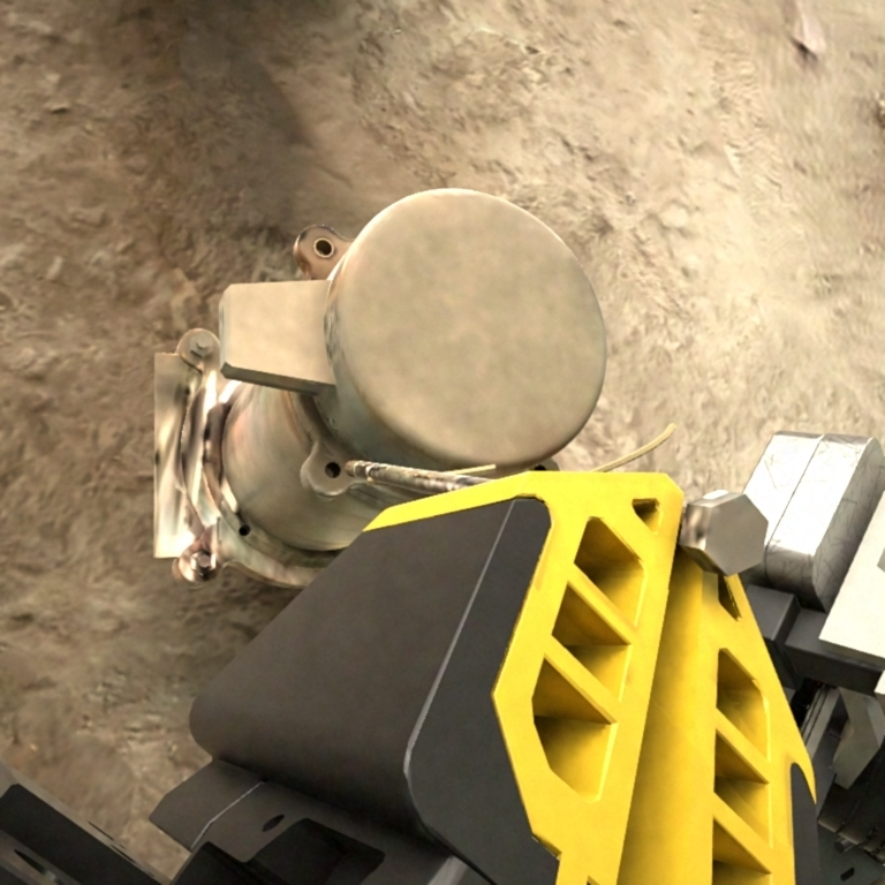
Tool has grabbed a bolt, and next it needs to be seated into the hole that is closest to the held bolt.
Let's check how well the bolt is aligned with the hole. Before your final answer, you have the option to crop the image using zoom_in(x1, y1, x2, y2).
zoom_in(290, 400, 410, 520)
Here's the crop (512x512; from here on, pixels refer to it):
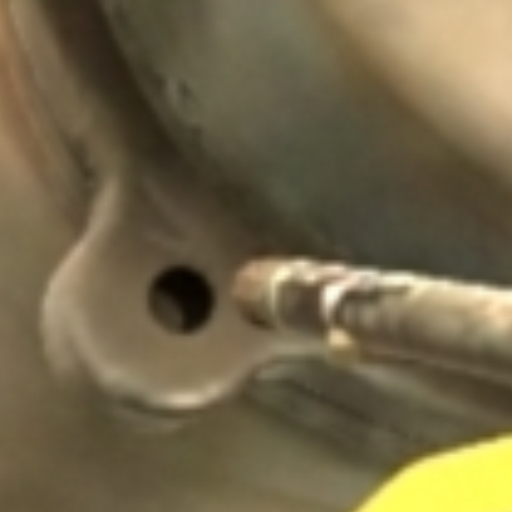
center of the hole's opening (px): (181, 300)
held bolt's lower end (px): (264, 293)
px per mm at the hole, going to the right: 11.7
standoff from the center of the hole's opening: 27 mm
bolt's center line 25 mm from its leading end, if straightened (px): (367, 226)
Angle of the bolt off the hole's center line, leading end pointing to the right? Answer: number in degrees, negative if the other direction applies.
+1
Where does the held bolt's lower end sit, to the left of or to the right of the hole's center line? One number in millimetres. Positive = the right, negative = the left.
-1
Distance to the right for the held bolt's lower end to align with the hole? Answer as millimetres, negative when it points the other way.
+1
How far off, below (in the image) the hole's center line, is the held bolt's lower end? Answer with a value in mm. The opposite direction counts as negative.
+5
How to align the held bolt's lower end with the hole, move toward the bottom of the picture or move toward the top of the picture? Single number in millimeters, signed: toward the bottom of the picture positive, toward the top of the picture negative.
-5
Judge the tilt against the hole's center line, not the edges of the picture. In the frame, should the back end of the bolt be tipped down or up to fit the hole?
up
